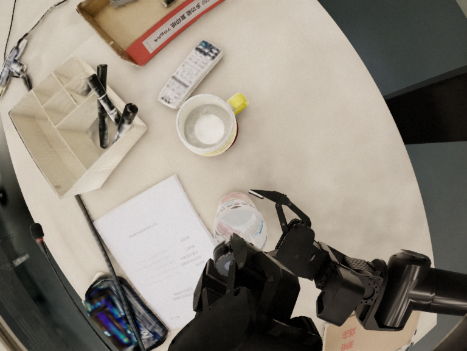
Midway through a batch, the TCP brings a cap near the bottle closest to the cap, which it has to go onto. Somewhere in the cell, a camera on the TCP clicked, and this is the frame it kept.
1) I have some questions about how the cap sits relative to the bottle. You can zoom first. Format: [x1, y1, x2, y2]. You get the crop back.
[180, 190, 280, 290]
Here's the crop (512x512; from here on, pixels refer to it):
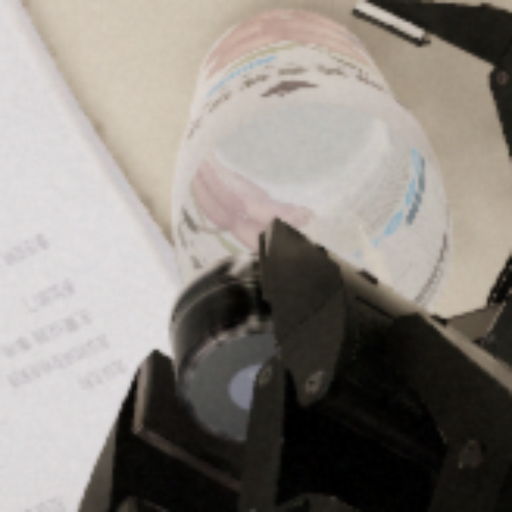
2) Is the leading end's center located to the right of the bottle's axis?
No
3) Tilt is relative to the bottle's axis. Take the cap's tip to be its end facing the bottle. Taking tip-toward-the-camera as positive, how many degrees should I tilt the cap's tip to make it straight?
-15 degrees
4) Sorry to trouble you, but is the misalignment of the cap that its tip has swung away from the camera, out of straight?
No
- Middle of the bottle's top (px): (327,303)
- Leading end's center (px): (253,318)
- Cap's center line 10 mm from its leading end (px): (257,351)
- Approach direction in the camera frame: [-0.03, -0.07, 1.00]
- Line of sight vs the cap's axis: 39 deg
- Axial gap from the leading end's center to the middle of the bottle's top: 6.3 mm
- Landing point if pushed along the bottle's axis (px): (252,305)
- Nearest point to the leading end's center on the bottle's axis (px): (329,316)
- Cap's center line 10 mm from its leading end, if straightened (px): (253,340)
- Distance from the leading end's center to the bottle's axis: 14.4 mm
